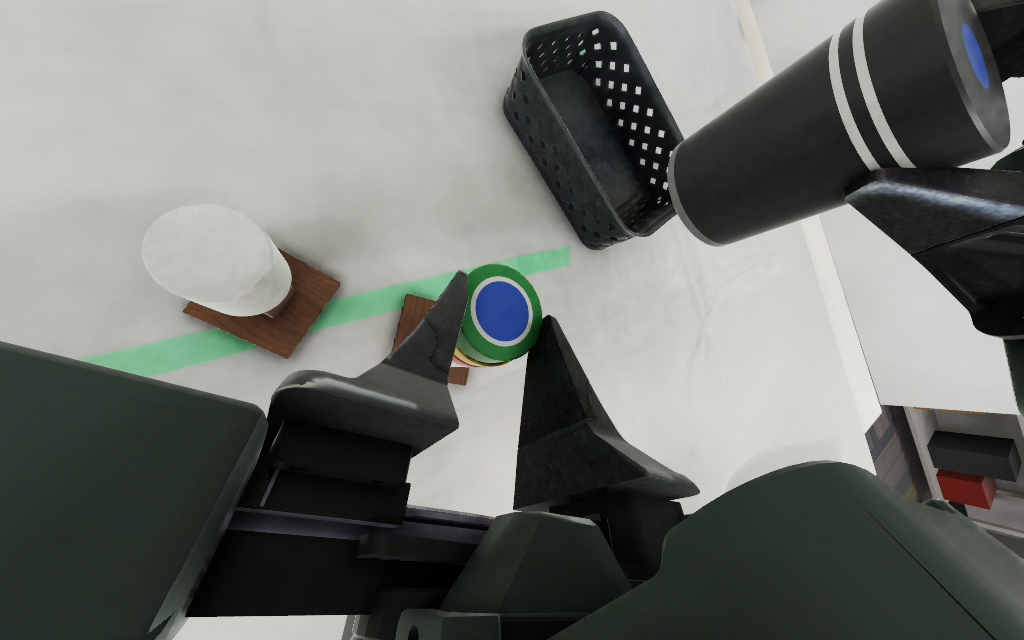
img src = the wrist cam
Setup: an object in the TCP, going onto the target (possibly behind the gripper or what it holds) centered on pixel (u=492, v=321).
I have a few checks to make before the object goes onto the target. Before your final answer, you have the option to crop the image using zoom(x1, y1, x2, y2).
zoom(360, 230, 560, 430)
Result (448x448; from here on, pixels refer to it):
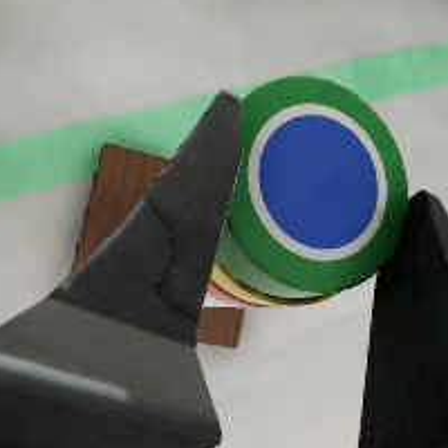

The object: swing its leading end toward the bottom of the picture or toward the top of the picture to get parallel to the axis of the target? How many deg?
up, 1°

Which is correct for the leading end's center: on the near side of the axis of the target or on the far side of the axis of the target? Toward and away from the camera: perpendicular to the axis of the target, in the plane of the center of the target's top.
near side

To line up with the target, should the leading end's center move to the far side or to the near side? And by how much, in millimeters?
far side, 2.2 mm

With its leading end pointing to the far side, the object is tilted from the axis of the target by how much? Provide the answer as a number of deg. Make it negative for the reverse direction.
-7

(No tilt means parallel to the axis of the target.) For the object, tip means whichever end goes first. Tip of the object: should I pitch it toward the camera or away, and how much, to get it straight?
Away, 7°

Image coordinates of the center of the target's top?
(296, 204)

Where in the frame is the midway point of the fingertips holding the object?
(318, 163)

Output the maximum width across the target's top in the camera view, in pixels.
202 px

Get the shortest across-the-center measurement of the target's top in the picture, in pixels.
184 px

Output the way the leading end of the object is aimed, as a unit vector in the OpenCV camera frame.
[-0.52, 0.18, 0.84]

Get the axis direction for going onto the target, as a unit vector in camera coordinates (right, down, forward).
[-0.42, 0.13, 0.90]

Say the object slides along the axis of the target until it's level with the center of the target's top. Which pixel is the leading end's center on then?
(283, 196)

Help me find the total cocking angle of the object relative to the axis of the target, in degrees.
7°
